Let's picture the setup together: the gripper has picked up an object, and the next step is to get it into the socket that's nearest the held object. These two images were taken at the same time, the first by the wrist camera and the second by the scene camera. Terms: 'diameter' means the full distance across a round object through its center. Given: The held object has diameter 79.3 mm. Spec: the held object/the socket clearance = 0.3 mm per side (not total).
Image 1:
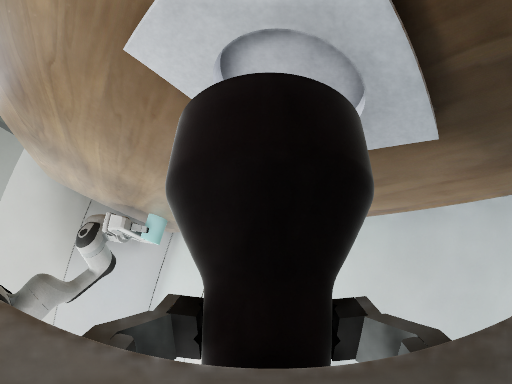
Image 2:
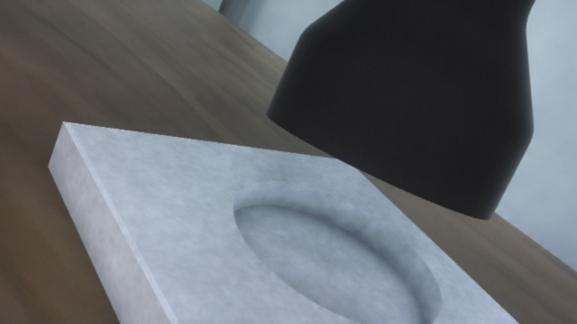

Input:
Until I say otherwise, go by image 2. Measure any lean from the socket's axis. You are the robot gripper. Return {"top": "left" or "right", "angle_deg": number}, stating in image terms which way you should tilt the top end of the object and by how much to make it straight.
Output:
{"top": "right", "angle_deg": 3.9}
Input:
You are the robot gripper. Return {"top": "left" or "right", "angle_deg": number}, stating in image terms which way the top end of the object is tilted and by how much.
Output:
{"top": "left", "angle_deg": 3.9}
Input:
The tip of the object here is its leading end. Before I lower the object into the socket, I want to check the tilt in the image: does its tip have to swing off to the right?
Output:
No
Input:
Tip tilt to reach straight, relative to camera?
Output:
12.9° away from the camera.
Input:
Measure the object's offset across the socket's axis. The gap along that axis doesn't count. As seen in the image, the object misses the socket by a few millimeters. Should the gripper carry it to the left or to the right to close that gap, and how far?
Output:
To the right, 3.3 mm
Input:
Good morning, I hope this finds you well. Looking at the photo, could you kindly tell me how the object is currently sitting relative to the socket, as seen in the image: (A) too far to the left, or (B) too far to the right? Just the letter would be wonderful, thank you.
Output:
A
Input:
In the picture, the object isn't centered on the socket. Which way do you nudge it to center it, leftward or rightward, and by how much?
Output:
Rightward, 3.3 mm
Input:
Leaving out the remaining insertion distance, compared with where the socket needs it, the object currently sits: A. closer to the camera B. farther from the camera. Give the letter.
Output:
A
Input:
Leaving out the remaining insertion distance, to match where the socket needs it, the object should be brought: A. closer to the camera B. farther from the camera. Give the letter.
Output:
B
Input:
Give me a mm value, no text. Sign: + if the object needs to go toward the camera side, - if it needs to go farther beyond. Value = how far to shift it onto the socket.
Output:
-1.6
